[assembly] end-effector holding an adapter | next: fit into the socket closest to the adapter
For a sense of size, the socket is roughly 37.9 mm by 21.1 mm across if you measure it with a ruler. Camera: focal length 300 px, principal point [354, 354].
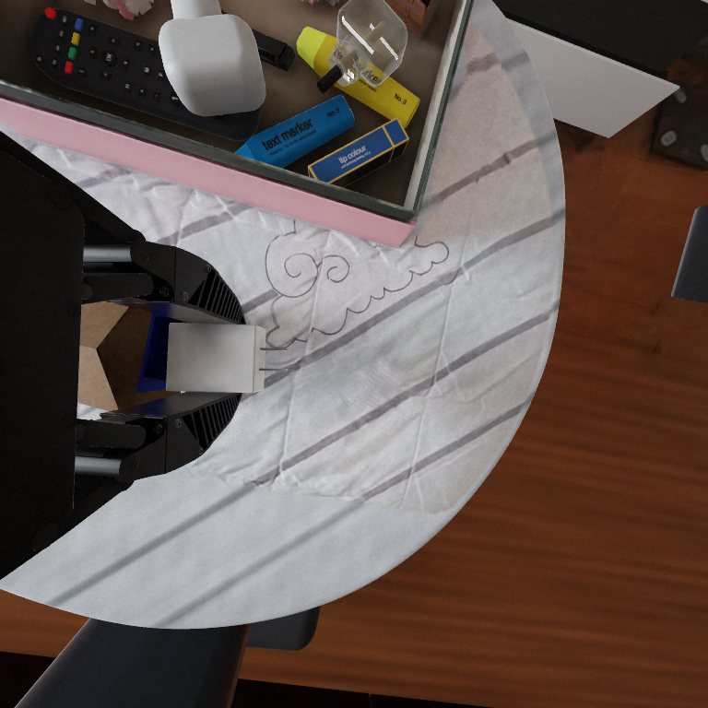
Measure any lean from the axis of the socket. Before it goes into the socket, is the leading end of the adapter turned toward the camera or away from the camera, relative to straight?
toward
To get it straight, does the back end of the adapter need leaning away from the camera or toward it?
Toward the camera
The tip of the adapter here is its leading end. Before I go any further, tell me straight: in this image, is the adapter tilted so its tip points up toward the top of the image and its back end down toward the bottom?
No
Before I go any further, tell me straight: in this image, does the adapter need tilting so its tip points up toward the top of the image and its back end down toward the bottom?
Yes
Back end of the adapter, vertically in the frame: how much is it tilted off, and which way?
12.1°, up
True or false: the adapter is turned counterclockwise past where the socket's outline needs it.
False
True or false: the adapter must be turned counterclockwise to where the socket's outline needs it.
True
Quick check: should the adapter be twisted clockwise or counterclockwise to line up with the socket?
counterclockwise
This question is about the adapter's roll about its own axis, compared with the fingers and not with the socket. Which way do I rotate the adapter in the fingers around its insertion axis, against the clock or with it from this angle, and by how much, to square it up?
Against the clock, 2.3°
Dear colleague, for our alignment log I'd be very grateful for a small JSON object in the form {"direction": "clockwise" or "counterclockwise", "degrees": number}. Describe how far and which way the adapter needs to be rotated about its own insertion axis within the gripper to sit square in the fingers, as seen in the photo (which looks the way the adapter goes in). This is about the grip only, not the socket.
{"direction": "counterclockwise", "degrees": 2.3}
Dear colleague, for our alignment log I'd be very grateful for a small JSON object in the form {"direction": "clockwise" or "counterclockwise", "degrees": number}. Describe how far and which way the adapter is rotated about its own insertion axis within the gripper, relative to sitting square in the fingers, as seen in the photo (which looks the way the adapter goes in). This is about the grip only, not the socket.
{"direction": "clockwise", "degrees": 2.3}
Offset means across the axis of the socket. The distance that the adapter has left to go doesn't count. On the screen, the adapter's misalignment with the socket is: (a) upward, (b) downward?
(b) downward
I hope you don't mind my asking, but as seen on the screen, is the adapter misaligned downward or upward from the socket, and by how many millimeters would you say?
Downward, 1.8 mm
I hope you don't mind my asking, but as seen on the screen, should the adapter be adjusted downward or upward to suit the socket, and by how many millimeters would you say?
Upward, 1.8 mm
